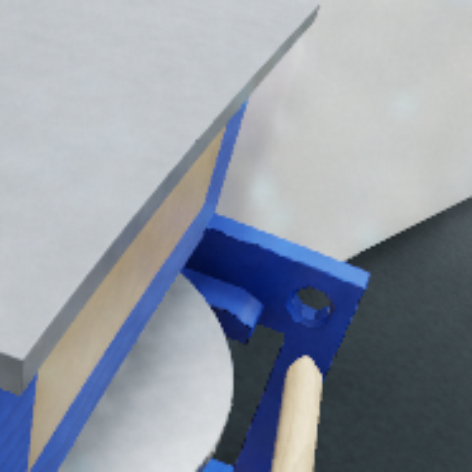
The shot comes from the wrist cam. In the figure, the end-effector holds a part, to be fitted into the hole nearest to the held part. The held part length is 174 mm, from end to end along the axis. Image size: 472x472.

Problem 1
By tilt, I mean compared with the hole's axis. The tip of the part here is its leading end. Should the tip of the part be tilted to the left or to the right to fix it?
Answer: The tip should be tilted to the right.

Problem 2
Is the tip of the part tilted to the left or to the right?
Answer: The tip is tilted to the left.

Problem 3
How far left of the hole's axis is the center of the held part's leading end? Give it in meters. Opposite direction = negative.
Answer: -0.004

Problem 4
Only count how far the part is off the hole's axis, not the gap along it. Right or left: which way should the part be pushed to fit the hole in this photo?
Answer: It should be pushed to the left.

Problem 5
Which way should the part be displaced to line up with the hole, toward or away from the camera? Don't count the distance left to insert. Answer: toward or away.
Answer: toward

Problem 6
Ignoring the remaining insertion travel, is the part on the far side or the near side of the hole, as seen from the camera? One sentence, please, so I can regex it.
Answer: It is on the far side.
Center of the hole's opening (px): [310, 306]
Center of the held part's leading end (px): [305, 361]
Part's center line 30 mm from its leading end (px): [294, 446]
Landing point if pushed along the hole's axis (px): [321, 318]
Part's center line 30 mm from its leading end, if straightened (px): [275, 444]
